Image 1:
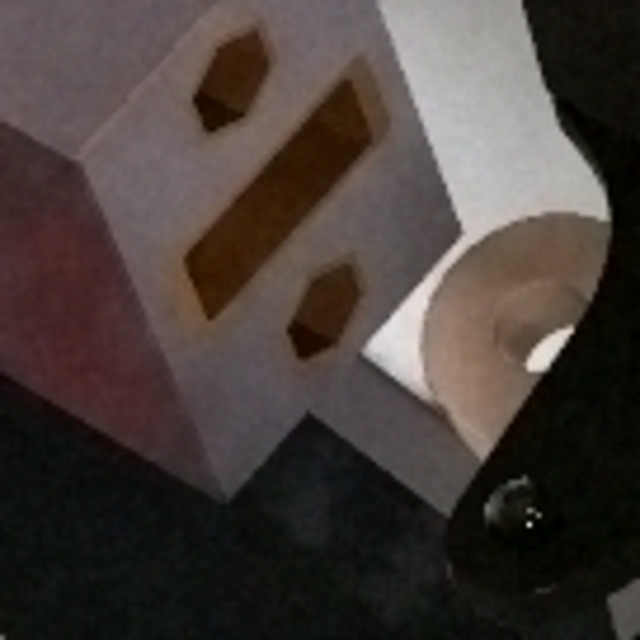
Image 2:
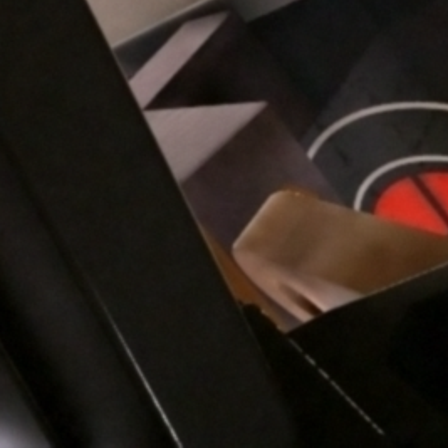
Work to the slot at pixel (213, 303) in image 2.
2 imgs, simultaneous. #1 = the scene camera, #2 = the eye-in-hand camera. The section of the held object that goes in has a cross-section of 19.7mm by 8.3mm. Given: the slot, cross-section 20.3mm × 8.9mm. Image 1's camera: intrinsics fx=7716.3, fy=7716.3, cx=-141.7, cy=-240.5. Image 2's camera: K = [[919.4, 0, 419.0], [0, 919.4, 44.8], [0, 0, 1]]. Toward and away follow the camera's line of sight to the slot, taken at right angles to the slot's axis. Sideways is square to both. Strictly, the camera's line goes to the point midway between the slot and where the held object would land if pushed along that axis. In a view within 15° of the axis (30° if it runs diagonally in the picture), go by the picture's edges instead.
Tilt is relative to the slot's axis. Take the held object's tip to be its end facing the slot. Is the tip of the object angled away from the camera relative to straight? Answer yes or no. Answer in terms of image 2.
no
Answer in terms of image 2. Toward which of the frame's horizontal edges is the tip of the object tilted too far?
Toward the top edge
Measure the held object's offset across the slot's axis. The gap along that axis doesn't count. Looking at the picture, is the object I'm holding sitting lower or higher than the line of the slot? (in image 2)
higher
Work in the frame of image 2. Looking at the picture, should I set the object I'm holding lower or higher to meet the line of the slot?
lower
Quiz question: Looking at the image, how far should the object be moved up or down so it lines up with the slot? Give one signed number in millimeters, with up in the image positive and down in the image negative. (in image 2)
-7.5 mm
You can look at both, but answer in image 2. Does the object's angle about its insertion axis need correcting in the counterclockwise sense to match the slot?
No.
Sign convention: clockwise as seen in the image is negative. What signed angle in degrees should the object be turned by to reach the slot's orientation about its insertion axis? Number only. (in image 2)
-8
